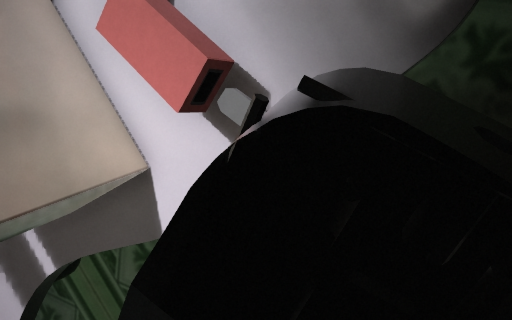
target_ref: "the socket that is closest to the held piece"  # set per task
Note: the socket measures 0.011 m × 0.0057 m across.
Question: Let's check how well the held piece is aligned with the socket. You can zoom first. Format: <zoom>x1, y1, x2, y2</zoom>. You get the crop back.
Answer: <zoom>150, 20, 250, 120</zoom>
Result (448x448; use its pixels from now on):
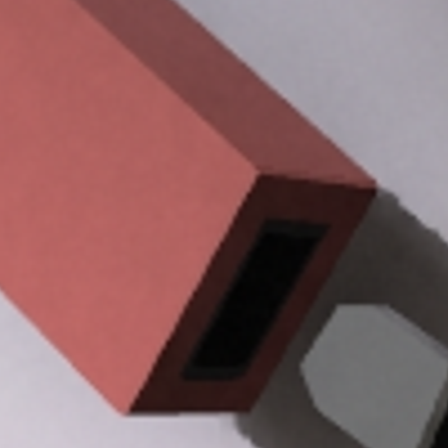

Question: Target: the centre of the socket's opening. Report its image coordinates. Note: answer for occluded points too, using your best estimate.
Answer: [253, 302]

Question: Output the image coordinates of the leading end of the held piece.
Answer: [324, 336]

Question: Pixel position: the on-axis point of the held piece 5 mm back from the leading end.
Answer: [379, 377]

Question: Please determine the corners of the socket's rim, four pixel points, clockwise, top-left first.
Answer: [264, 232], [317, 237], [244, 367], [189, 366]

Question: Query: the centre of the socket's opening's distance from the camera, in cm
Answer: 14.8 cm

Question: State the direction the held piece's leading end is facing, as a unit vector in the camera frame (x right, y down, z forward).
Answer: [-0.75, -0.59, 0.31]

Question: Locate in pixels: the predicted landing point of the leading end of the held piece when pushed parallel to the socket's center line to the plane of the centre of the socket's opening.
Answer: [268, 283]

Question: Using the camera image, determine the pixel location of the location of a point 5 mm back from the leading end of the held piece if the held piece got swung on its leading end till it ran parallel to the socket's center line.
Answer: [372, 381]

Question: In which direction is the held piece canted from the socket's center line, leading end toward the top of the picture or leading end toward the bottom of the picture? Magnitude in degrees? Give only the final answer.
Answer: 6.1 deg down

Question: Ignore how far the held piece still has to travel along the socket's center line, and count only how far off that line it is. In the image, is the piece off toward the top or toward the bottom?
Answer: Top

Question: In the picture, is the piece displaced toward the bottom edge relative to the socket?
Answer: No

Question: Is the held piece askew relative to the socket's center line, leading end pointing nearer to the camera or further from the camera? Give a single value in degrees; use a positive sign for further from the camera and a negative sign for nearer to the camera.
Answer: -3.9

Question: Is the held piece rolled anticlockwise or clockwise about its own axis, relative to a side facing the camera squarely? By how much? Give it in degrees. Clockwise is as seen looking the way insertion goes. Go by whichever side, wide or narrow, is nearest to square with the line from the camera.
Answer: 17.6 deg anticlockwise

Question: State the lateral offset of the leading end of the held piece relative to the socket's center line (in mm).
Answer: 1.6
